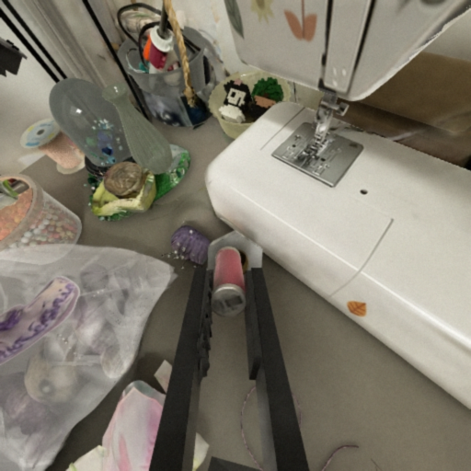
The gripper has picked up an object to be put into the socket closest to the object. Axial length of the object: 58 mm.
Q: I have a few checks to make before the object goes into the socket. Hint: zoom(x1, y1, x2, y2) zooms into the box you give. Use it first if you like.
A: zoom(170, 230, 270, 330)
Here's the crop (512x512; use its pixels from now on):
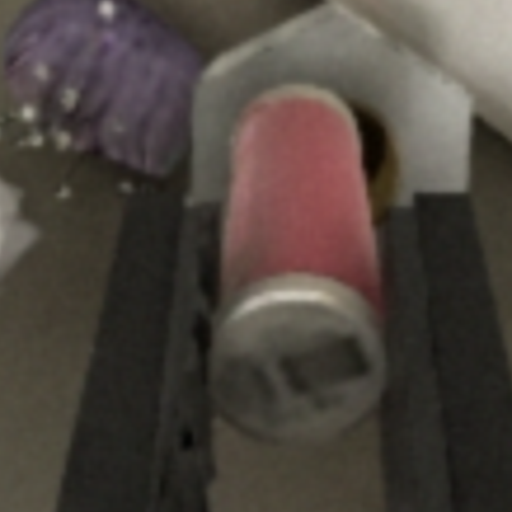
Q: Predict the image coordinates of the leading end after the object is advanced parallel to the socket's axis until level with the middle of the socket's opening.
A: (295, 139)
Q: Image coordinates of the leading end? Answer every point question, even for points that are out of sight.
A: (295, 142)
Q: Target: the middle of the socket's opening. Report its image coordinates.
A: (330, 171)
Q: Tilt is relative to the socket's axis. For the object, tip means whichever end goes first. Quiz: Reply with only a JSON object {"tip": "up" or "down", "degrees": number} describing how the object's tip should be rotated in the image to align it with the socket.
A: {"tip": "down", "degrees": 15}
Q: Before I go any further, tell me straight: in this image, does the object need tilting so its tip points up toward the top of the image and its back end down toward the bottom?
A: No
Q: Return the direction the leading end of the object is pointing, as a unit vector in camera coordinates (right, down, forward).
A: [-0.04, -0.33, 0.94]
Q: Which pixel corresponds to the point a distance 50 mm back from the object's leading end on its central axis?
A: (297, 332)
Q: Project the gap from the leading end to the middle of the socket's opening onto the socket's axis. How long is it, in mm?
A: Can't tell exactly from nearly end-on: about 0 to 16 mm. A side view would settle it.
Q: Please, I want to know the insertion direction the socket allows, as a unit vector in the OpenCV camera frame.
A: [-0.03, -0.08, 1.00]
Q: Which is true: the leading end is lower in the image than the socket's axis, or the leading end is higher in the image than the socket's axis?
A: Higher
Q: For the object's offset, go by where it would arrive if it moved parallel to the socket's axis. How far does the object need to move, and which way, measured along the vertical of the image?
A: 5.5 mm toward the bottom
